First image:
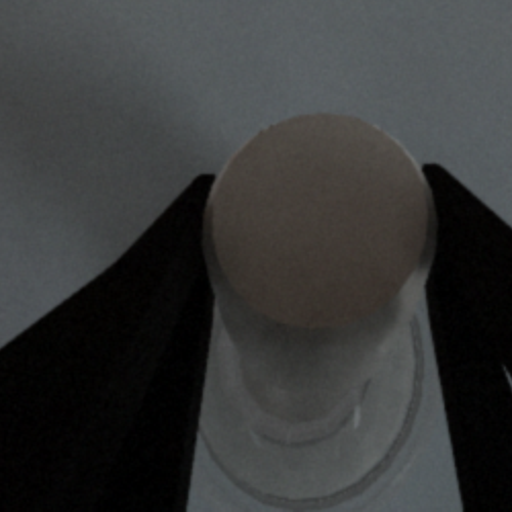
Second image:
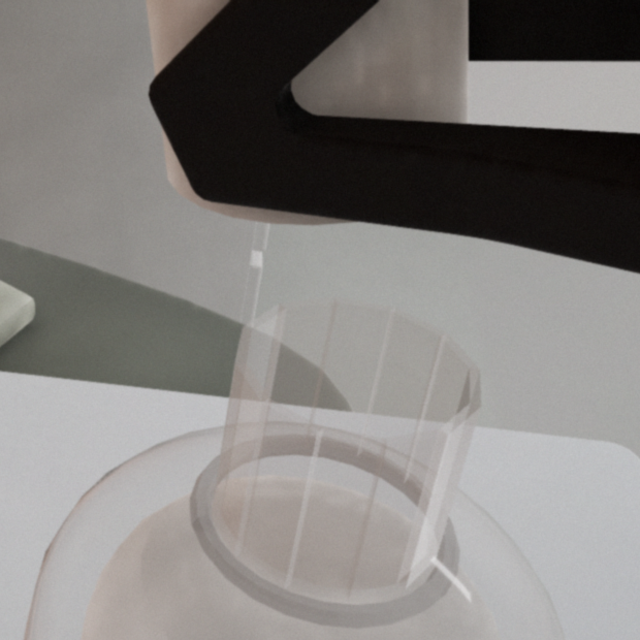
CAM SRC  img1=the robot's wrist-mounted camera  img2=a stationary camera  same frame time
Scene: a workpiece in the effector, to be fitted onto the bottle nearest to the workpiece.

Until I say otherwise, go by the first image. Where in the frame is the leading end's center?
(318, 279)

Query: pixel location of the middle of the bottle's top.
(294, 351)

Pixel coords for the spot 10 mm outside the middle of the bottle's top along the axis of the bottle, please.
(292, 350)

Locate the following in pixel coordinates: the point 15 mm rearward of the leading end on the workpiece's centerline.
(318, 247)

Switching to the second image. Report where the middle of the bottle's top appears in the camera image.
(359, 365)

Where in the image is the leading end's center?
(315, 160)

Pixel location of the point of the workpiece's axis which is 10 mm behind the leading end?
(311, 82)

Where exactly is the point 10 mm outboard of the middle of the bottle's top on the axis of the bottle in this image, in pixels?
(374, 300)

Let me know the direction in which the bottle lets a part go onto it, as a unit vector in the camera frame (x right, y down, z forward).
[-0.12, 0.80, 0.59]

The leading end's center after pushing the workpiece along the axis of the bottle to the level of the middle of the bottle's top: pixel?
(285, 321)

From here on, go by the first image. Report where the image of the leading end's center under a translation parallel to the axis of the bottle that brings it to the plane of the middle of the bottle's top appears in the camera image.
(318, 292)

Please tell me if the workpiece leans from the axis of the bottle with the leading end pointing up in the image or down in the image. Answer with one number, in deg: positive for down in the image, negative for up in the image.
13

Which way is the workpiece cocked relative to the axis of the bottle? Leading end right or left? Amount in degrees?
1° left

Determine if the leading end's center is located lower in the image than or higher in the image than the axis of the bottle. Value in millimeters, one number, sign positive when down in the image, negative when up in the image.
-11.4

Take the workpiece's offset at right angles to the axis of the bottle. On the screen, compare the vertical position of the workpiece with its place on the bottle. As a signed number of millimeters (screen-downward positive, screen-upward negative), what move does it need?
+11.4 mm

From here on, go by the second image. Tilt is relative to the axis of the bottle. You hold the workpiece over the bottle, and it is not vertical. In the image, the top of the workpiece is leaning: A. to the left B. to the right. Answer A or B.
A

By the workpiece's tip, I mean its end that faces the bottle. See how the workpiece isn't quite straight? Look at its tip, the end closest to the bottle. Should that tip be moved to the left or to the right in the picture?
Left
